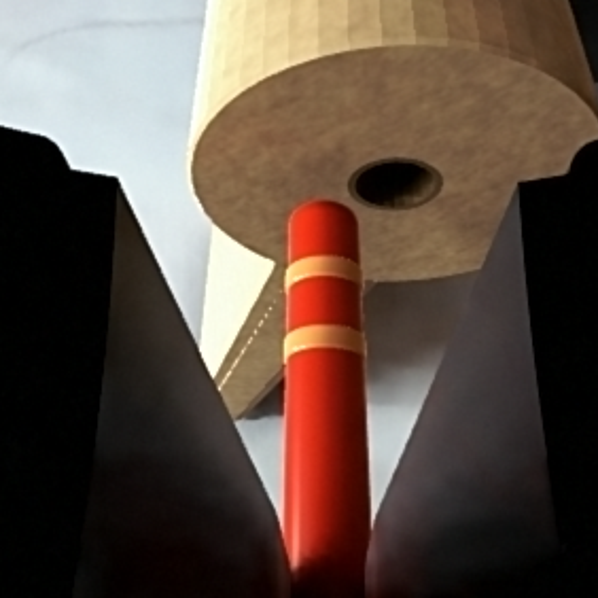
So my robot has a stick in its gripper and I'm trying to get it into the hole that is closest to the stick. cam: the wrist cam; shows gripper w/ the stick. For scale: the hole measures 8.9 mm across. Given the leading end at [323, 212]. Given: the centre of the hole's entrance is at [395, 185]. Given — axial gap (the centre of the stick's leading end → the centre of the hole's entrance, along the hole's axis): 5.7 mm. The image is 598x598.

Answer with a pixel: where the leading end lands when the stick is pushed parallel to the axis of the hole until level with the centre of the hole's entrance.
[323, 167]

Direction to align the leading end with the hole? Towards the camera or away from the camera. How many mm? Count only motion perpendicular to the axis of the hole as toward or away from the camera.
4.0 mm away

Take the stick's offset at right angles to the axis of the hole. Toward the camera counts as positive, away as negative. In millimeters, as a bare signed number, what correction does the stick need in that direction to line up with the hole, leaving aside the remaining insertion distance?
-4.0

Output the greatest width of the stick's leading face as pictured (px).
69

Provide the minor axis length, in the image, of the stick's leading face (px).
36

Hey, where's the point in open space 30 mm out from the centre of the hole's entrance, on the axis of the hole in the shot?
[417, 476]

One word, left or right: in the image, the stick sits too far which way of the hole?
left

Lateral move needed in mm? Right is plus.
7.8 mm

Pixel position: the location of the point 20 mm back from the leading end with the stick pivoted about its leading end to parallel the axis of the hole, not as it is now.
[324, 410]

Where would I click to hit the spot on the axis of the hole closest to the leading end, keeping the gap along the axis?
[398, 230]

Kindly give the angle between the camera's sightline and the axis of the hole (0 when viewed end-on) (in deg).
57
